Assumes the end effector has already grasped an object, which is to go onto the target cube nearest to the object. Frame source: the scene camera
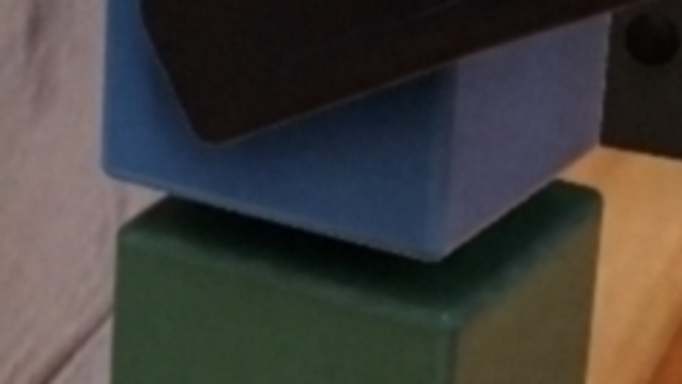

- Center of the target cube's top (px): [365, 204]
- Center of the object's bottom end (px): [352, 165]
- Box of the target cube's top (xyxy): [108, 102, 612, 320]
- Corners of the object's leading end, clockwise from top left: [93, 180], [278, 74], [602, 152], [436, 269]
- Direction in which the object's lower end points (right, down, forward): [-0.04, 0.93, 0.36]
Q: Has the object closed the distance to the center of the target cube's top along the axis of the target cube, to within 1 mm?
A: No
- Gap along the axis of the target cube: 3.7 mm
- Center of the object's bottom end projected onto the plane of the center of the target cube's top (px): [349, 209]
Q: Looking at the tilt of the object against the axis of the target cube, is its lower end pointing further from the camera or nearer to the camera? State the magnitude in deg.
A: 2 degrees nearer
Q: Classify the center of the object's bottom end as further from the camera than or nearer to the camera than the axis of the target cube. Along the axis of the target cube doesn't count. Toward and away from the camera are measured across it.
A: Nearer
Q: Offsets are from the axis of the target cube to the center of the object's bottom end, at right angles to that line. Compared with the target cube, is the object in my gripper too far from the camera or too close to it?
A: It's too close to the camera.
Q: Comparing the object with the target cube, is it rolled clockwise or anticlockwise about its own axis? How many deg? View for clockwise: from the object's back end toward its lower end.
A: 2 degrees clockwise
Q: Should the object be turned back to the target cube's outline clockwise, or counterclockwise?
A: counterclockwise
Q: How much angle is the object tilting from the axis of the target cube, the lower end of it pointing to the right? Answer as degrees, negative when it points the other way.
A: 0
